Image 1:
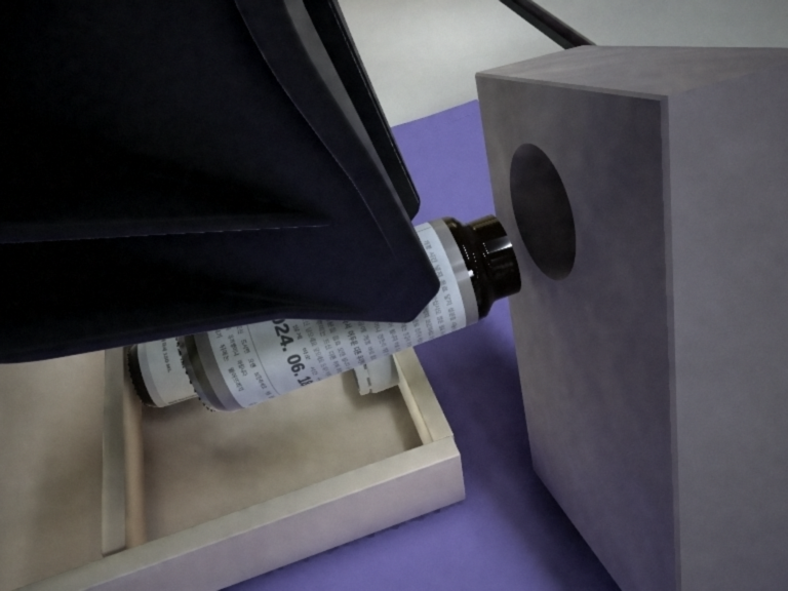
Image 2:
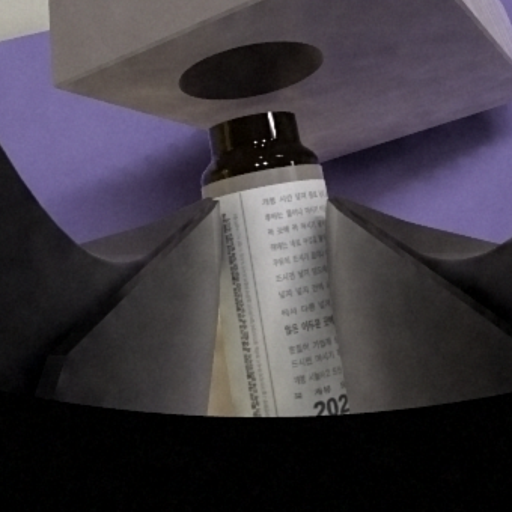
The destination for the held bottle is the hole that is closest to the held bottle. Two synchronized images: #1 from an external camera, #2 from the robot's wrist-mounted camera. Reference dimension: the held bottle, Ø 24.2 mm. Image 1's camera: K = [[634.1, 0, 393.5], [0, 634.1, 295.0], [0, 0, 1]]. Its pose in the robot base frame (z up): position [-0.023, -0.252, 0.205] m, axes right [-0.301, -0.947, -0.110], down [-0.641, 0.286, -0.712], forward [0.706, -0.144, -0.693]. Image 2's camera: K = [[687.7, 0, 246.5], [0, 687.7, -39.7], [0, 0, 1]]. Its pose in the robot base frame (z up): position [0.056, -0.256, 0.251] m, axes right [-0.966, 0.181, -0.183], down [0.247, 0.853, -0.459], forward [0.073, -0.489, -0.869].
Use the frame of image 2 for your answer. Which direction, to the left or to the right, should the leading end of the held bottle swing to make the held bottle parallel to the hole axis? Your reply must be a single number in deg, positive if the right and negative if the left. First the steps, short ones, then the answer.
Leading end at (251, 123)
30 mm back along its center line: (280, 282)
If it were straight, that would be at (281, 281)
The difference has a component of 1.6 px to the left
At about 5.39 px/mm, that's 1.6 / 5.39 = 0.3 mm
Its back end leans asin(0.3 / 30) = 1° that way, so its leading end points to the right
Answer: -1

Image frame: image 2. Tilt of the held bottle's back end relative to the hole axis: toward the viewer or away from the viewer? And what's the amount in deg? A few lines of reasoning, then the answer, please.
If it were straight, the held bottle would be seen about 74° from end-on
It's seen about 80° from end-on
Its back end leans 80 - 74 = 6° away from the viewer, so its leading end points toward the viewer
Answer: away, 6°

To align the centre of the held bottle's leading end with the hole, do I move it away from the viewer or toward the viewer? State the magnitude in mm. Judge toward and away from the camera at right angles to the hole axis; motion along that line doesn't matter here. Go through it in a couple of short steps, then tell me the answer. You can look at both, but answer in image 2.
Image 2: leading end at (251, 123), hole at (251, 72)
Image 1: leading end at (503, 253), hole at (540, 213)
Let g be the gap along the axis, d the offset away from image 2's camera, and s the offset to the right in image 2
s ≈ -1.9 mm
In image 2 it looks 10.0 mm out along the axis: 0.94 g + 0.34 d = 10.0
In image 1 it looks 6.3 mm across the axis (down is positive): 0.67 d + 0.74 s = 6.3
Solving: g = 6.5 mm, d = 11.5 mm
Answer: toward, 11.5 mm

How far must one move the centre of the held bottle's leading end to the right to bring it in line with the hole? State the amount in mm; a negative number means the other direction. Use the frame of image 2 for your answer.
1.9

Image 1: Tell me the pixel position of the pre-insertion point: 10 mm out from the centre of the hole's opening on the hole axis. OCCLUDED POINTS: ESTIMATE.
(494, 226)

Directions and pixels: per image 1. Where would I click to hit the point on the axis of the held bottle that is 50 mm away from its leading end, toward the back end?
(287, 332)

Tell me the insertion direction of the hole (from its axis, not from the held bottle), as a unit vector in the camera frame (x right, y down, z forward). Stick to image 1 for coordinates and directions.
[0.95, -0.29, 0.14]

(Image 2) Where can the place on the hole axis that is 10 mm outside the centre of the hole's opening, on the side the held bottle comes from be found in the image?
(261, 122)

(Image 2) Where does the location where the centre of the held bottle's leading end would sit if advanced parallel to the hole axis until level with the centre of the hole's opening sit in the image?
(245, 93)

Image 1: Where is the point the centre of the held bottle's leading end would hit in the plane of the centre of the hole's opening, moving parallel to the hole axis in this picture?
(530, 245)

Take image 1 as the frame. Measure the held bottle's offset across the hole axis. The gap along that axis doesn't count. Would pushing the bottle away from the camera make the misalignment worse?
Yes
